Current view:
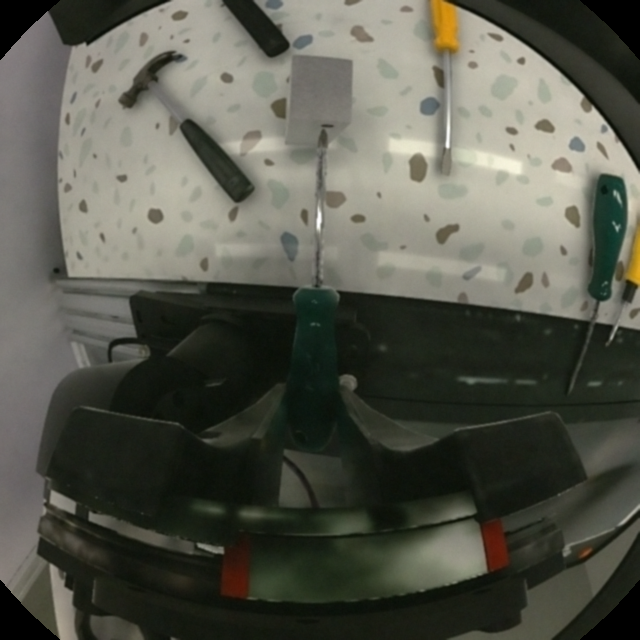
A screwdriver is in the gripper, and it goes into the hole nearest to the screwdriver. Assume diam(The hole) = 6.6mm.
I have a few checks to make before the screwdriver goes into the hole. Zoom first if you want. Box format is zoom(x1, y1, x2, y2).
zoom(270, 90, 370, 190)
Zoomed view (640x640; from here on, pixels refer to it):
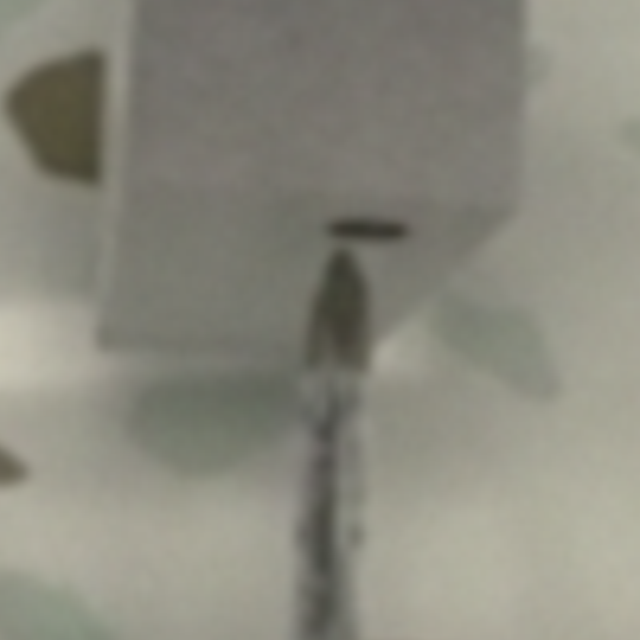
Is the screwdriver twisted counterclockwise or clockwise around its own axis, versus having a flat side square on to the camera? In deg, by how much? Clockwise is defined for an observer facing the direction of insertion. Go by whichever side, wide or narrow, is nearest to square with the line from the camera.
Unclear from this view: somewhere between 46° clockwise and 2° clockwise. A closer look or another angle would help.
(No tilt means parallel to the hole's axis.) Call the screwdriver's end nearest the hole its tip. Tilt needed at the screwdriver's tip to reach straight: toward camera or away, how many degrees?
Toward, 9°
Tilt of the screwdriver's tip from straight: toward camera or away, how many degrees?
Away, 9°
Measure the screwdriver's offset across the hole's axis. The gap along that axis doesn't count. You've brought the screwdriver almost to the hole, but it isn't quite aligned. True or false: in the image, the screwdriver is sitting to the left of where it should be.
True
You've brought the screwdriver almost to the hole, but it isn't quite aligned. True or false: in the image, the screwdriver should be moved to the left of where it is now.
False
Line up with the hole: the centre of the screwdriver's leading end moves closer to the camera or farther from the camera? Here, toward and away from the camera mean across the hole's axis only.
Farther
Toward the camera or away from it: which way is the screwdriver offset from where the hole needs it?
Toward
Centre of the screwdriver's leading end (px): x=342, y=249
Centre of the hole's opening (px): x=366, y=230
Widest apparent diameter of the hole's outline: 89 px
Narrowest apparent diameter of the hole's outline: 21 px
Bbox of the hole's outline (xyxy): [322, 219, 411, 241]
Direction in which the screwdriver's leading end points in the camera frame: [0.04, -0.96, -0.26]
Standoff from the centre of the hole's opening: 3 mm
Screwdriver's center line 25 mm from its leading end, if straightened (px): x=331, y=580
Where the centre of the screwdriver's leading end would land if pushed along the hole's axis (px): x=343, y=206
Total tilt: 9°
